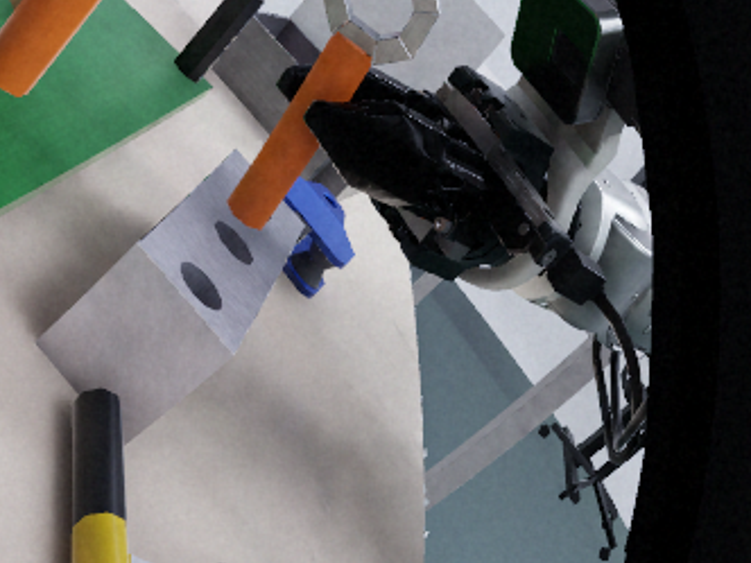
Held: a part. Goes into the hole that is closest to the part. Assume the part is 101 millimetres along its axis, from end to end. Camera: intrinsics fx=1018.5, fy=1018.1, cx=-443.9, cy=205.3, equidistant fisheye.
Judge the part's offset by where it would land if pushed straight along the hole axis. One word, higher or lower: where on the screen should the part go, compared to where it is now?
lower

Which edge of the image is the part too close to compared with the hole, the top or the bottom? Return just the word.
top

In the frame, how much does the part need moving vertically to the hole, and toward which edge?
4.2 mm, toward the bottom edge

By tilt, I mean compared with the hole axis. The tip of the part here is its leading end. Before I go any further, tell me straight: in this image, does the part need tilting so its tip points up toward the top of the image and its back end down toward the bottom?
Yes

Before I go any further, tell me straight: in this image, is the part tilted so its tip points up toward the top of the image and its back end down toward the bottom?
No

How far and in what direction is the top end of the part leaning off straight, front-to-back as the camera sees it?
10° toward the camera

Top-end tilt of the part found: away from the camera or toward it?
The top end is tilted 10° toward the camera.

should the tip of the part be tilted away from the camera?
no
